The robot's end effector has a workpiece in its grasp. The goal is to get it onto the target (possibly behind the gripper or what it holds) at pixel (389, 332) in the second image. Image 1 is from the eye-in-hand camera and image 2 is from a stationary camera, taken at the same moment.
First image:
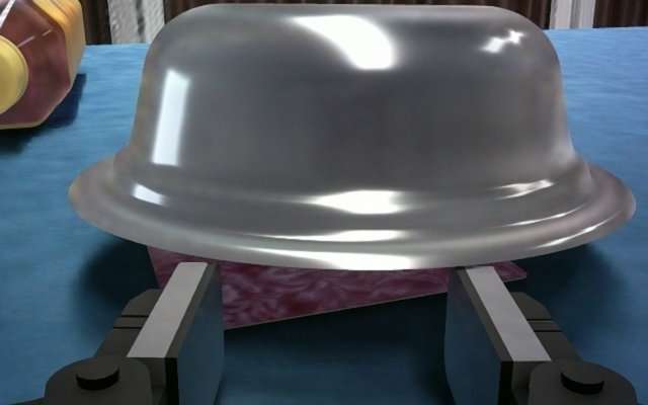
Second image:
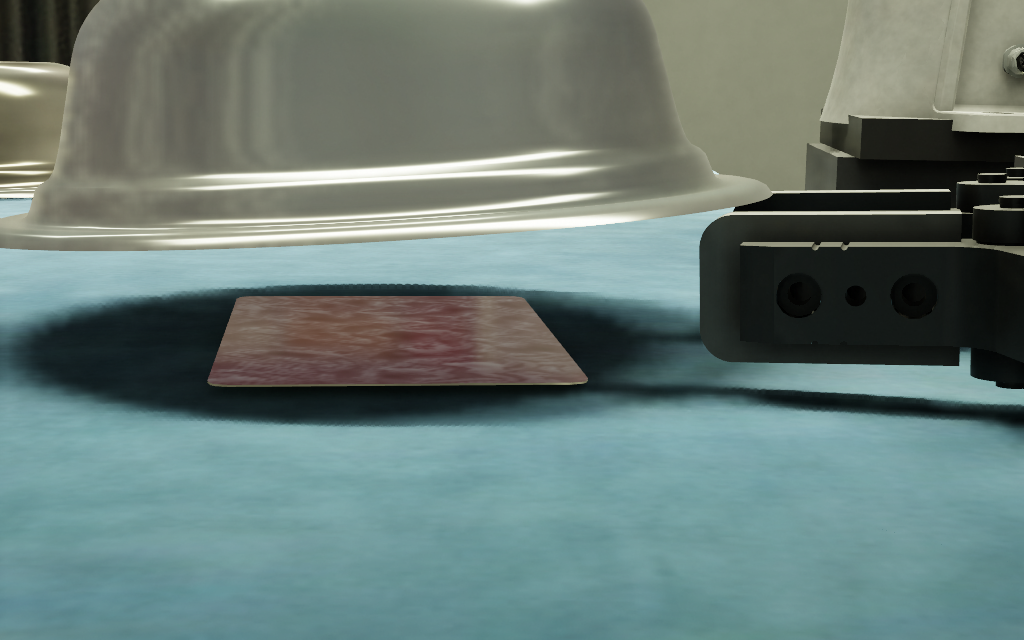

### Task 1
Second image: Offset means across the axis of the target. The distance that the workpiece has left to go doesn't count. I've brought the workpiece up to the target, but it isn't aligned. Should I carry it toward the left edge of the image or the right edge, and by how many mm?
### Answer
The right edge, 2 mm
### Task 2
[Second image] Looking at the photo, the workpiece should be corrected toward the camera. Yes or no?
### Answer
Yes
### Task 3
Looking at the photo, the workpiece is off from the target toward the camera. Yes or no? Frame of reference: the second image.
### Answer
No
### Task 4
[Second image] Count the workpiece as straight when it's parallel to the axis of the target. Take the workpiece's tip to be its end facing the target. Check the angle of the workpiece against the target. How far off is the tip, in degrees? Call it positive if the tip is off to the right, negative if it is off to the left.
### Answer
+4°
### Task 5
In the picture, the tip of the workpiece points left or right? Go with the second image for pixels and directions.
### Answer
right
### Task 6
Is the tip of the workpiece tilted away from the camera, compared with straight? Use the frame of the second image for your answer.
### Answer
No
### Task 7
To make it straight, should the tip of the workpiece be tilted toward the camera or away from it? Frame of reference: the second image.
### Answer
The tip should be tilted 2° away from the camera.
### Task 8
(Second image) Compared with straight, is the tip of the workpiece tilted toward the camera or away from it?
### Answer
The tip is tilted 2° toward the camera.
